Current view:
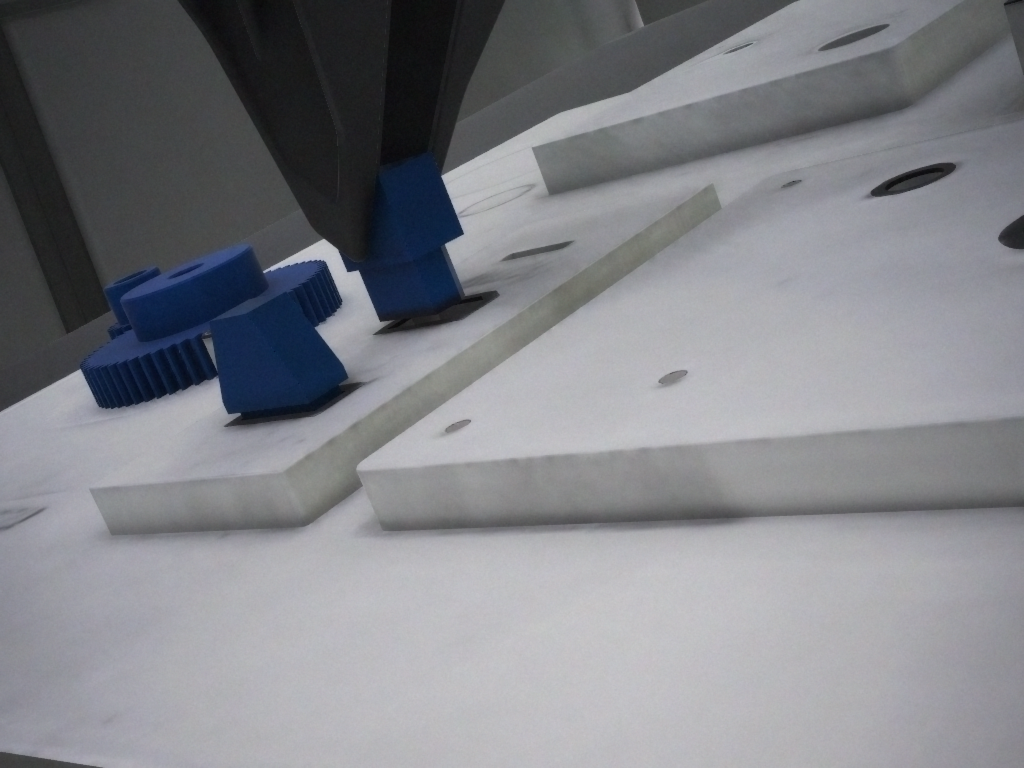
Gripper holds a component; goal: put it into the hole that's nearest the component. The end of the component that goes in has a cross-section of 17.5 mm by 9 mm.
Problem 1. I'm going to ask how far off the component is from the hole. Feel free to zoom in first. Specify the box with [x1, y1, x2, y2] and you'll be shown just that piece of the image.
[300, 150, 550, 400]
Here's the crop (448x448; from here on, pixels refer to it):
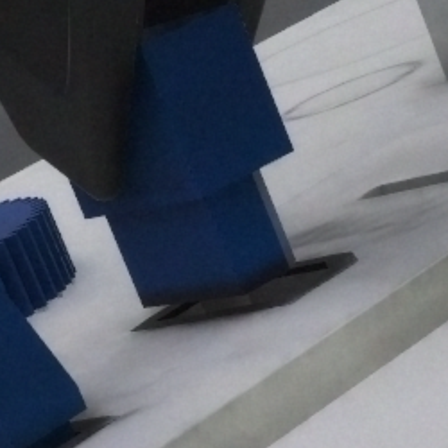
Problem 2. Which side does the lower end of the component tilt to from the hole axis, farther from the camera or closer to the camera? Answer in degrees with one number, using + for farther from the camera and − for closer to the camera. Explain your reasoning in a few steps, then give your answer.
If it were straight, the component would be seen about 79° from end-on
It's seen about 80° from end-on
Its top leans 80 - 79 = 1° farther from the camera, so its lower end points closer to the camera
=> -1
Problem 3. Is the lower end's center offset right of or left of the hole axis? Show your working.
Lower end at [227, 283], hole at [250, 289]
Gap along the axis ≈ 1.8 mm
Pushed straight in, it lands at [234, 300]
Its miss has a component of 19.2 px left
Scale that way ≈ 10.38 px/mm
Offset = 19.2 / 10.38 = 1.8 mm
=> left
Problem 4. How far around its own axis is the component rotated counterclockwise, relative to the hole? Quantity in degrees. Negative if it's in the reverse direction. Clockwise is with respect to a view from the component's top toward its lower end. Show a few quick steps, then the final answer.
Across its lower end, its midline runs from [192, 301] to [261, 264]
Matched to the hole, that would run from [197, 301] to [256, 265]
So it's rolled about 10° clockwise
=> -10
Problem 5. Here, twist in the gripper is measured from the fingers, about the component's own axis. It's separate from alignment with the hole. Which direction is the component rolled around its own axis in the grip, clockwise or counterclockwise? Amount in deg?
clockwise, 3°
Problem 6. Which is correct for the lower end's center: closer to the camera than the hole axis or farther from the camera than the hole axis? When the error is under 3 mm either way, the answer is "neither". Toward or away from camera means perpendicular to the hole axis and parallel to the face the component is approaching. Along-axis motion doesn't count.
neither
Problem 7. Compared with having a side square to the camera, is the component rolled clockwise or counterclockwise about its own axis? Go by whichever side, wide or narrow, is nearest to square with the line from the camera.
counterclockwise
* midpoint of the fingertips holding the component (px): [115, 144]
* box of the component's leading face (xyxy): [143, 260, 294, 307]
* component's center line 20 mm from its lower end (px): [148, 88]
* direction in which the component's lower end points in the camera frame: [0.36, 0.90, 0.23]
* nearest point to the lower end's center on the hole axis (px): [243, 272]
